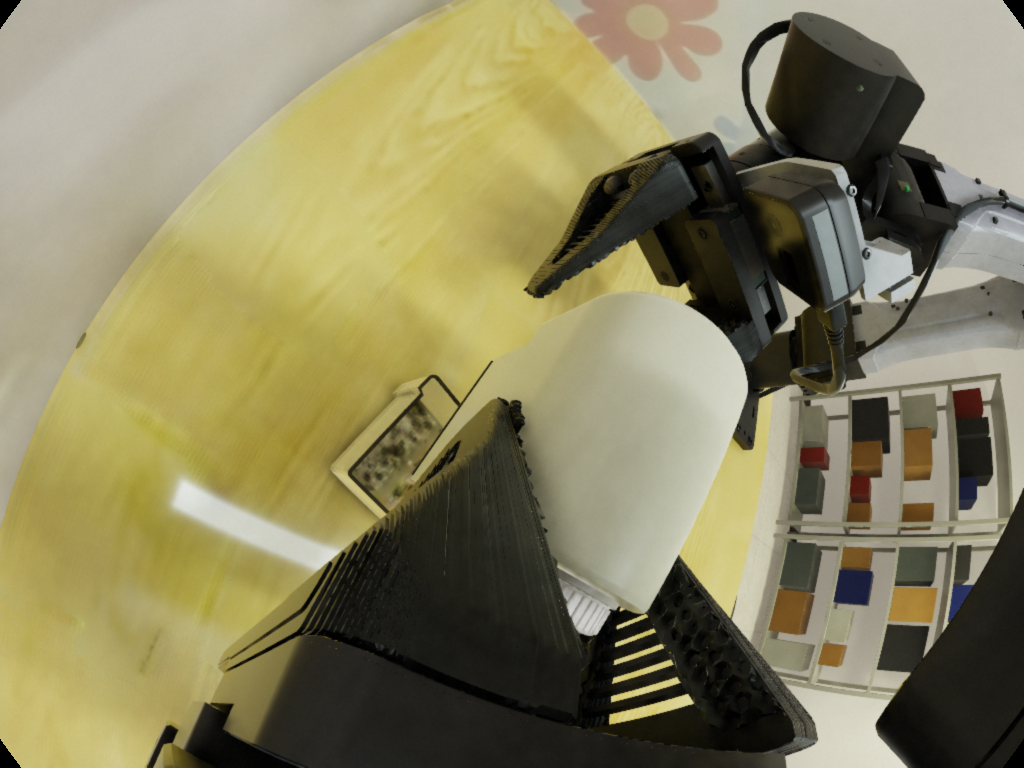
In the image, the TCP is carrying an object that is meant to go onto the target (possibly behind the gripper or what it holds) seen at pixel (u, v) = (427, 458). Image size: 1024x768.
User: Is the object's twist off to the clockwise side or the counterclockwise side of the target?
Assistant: counterclockwise

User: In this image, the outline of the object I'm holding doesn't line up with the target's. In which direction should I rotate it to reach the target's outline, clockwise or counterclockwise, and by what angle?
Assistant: Clockwise, 9°.

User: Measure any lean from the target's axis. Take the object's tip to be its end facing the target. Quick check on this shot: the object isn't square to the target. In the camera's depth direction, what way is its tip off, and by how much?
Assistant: Away from the camera, 13°

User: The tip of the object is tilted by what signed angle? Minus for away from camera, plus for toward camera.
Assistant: -13°

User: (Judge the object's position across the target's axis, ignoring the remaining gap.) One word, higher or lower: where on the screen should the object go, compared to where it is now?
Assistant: lower

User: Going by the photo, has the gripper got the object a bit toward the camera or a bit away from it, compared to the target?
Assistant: A bit away from the camera, 8.8 mm.

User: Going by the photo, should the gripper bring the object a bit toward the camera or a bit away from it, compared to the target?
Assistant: A bit toward the camera, 8.8 mm.

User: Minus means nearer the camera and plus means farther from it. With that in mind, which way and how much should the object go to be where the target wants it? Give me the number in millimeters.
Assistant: -8.8 mm
